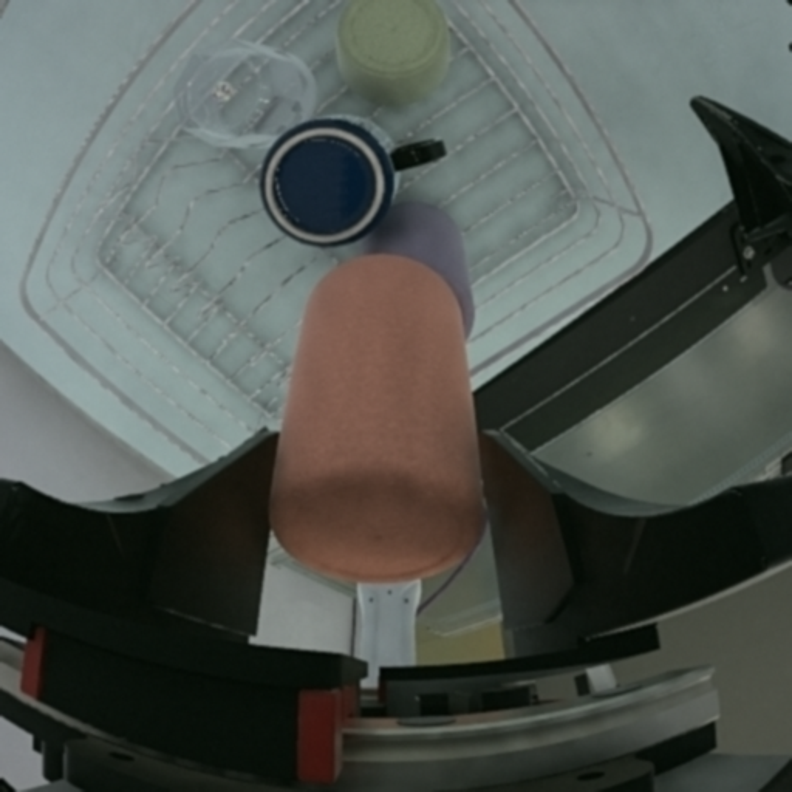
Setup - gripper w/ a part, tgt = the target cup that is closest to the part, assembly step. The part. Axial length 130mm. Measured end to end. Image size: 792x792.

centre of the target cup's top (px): [420, 321]
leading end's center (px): [382, 330]
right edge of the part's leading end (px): [462, 328]
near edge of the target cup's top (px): [420, 271]
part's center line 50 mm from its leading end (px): [380, 383]
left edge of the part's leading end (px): [303, 334]
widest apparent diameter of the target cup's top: 106 px
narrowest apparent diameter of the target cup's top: 94 px
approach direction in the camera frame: [0.00, -0.61, 0.79]
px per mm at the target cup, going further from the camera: 1.6
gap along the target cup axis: 4.3 mm
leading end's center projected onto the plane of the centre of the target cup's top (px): [382, 326]
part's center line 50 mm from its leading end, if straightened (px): [379, 384]

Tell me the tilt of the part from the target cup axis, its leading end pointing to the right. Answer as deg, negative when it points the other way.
-1

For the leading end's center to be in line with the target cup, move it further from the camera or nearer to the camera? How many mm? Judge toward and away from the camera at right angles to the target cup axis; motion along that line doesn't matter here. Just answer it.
nearer, 2.6 mm

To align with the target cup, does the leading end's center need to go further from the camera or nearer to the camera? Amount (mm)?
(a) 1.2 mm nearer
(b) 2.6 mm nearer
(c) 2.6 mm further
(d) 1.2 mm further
b
